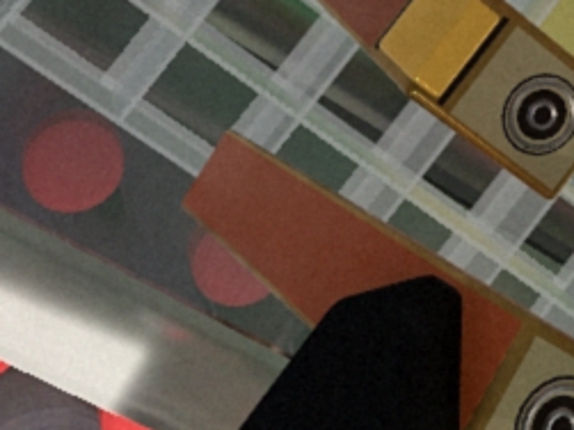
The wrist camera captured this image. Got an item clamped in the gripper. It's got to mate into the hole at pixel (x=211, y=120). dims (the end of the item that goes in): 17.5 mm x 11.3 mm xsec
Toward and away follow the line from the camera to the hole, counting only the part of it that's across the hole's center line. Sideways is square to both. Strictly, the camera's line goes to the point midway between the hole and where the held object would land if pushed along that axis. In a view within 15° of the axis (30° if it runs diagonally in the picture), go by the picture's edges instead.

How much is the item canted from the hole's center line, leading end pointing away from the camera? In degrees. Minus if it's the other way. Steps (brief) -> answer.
Leading end at x=259, y=198
50 mm back along its center line: x=412, y=312
If it were straight, that would be at x=348, y=394
The difference has a component of 38.6 px towards the camera
At about 9.65 px/mm, that's 38.6 / 9.65 = 4.0 mm
Its rear end leans asin(4.0 / 50) = 5° that way, so its leading end points away from the camera
=> 5
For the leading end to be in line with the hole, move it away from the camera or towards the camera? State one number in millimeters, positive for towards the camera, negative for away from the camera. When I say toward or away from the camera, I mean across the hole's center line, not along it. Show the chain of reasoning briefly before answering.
Leading end at x=259, y=198, hole at x=211, y=120
Gap along the axis ≈ 11.3 mm
Pushed straight in, it lands at x=245, y=168
Its miss has a component of 58.0 px away from the camera
Scale that way ≈ 7.02 px/mm
Offset = 58.0 / 7.02 = 8.3 mm
=> 8.3
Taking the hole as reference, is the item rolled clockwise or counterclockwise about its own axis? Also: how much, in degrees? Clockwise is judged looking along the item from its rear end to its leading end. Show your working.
Across its leading end, its midline runs from x=235, y=237 to x=282, y=159
Matched to the hole, that would run from x=233, y=236 to x=284, y=161
So it's rolled about 3° counterclockwise
=> 3° counterclockwise
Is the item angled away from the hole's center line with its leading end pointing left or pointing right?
Left
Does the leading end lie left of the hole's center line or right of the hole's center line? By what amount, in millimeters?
1.6 mm right
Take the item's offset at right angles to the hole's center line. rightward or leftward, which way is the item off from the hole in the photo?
rightward
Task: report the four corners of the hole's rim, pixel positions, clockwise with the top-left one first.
x=186, y=41, x=295, y=119, x=235, y=196, x=123, y=121
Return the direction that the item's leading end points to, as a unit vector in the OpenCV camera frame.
[-0.42, -0.05, 0.91]
